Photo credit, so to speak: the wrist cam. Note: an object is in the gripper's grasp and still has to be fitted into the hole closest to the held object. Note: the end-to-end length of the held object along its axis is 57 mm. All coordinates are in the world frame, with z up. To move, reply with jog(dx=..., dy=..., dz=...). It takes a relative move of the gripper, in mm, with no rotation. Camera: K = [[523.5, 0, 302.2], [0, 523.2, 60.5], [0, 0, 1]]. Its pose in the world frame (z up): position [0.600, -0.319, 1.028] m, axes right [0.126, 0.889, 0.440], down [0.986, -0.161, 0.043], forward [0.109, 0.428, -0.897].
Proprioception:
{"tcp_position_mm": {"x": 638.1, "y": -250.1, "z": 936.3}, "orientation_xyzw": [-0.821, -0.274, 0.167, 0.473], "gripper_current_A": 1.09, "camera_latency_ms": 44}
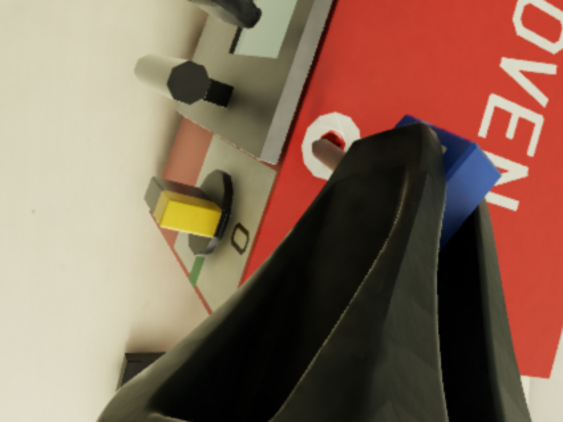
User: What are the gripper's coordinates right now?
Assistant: {"x": 638.1, "y": -250.1, "z": 936.3}
